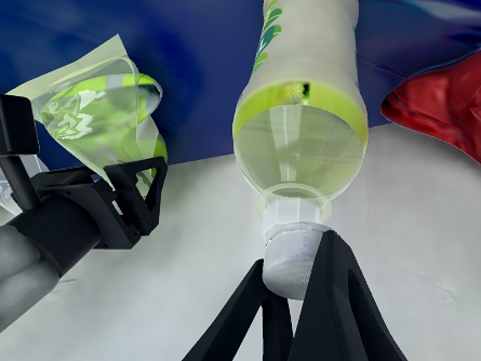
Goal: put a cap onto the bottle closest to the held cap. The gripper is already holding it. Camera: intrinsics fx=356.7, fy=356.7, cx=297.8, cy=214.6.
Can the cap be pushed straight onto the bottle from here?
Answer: No. Swing the cap's tail end 5.2 deg away from the viewer, pivoting on its leading end. Shift the cap 5.3 mm to the left. Then slide it straight on.
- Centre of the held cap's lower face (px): (304, 246)
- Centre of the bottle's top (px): (291, 237)
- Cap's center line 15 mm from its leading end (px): (303, 280)
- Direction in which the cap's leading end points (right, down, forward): [0.04, -0.75, 0.66]
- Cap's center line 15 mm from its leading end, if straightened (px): (303, 281)
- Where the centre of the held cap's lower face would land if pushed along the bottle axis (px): (305, 238)
